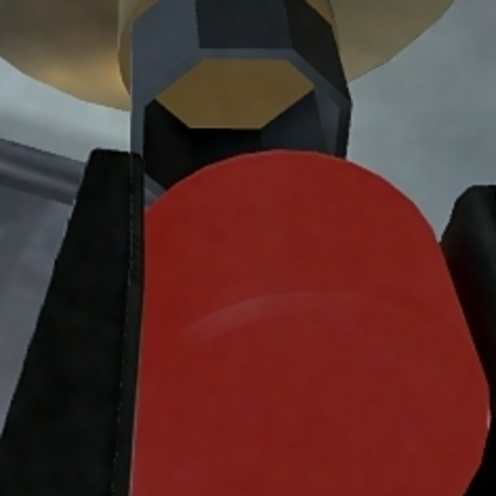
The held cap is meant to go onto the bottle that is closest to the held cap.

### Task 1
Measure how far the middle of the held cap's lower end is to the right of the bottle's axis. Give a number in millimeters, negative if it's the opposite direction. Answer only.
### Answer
+1.8
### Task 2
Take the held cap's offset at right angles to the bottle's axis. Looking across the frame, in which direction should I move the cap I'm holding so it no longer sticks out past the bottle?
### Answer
To the left.
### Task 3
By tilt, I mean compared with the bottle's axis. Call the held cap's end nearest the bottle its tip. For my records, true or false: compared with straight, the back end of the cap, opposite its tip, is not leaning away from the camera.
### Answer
True
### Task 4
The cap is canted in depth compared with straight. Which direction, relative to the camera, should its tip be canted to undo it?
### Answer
Toward the camera
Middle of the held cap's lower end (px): [277, 279]
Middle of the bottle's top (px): [240, 140]
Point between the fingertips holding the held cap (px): [295, 196]
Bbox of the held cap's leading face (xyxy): [116, 144, 438, 402]
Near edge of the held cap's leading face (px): [258, 144]
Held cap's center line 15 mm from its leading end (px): [295, 398]
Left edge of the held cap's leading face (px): [116, 300]
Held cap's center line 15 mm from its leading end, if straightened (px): [296, 408]
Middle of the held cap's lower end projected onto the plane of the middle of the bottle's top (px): [256, 139]
